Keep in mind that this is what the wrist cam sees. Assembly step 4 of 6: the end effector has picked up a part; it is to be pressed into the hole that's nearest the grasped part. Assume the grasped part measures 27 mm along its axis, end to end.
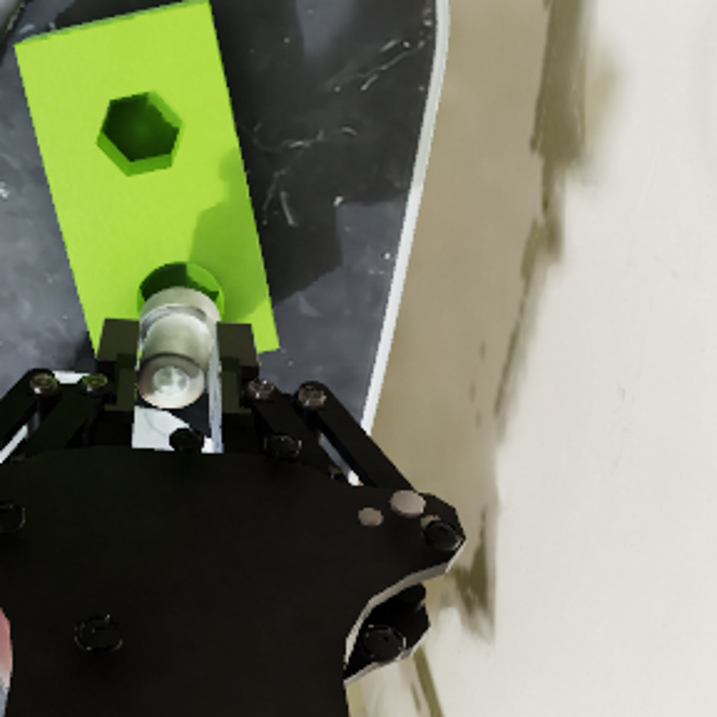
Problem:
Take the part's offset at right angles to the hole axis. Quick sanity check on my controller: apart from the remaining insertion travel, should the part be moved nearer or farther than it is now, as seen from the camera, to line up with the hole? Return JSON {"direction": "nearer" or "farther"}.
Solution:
{"direction": "nearer"}

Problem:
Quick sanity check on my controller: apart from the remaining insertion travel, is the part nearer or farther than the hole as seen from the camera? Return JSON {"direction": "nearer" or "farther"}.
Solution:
{"direction": "farther"}

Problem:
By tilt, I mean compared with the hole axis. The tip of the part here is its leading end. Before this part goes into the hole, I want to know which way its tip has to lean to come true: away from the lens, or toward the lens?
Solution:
Away from the lens

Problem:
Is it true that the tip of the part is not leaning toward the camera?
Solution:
No

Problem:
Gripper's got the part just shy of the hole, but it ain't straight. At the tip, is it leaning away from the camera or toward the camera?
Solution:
Toward
